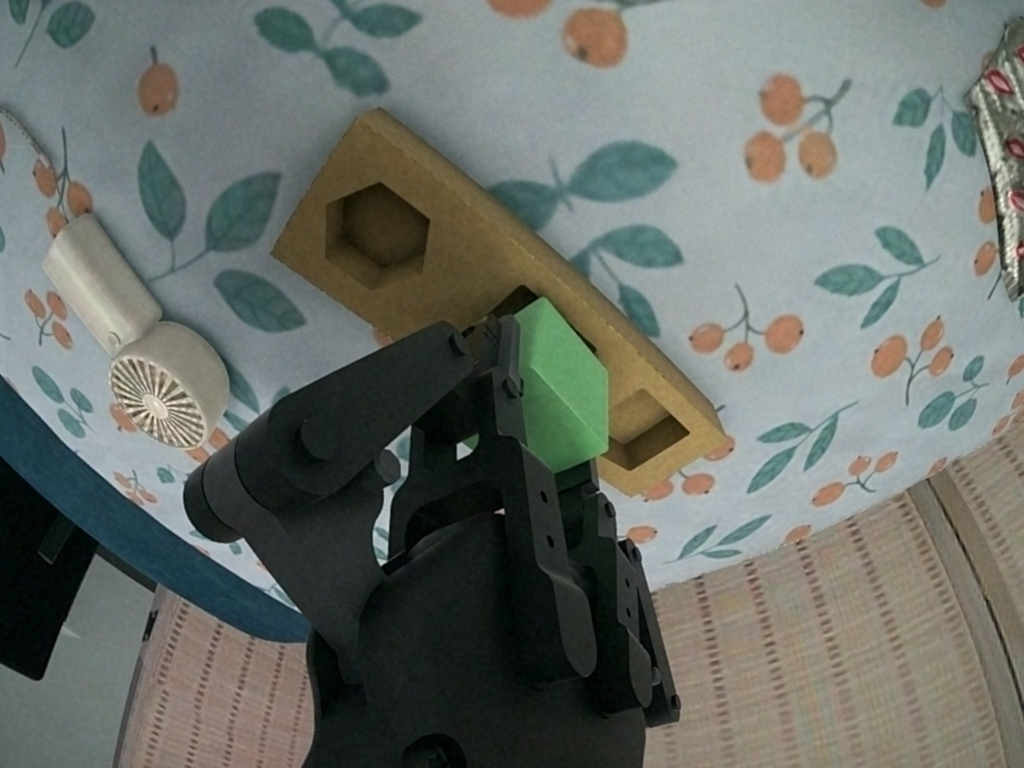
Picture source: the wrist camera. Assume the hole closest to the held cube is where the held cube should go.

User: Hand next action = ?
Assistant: Swing the held cube's tail end 8° right, pivoting on its leading end. Roll it 6° counterclockwise, as seen from its tail end. Shift the held cube 4.3 mm left and 0.8 mm toward the camera. Then push it straight in.
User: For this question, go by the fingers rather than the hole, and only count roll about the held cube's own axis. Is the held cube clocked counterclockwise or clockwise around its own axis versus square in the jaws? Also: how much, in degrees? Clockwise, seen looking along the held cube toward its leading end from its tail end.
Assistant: Counterclockwise, 7°
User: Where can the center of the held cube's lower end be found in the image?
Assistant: [535, 359]
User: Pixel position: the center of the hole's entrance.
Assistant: [523, 350]
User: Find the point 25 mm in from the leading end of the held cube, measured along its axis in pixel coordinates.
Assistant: [526, 407]
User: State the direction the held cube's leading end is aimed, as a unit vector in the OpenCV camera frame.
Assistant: [0.15, -0.63, 0.76]
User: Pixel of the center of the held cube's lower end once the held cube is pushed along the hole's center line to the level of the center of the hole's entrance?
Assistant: [535, 352]
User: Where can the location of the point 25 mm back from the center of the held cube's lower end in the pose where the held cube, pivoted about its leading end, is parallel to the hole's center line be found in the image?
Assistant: [537, 408]
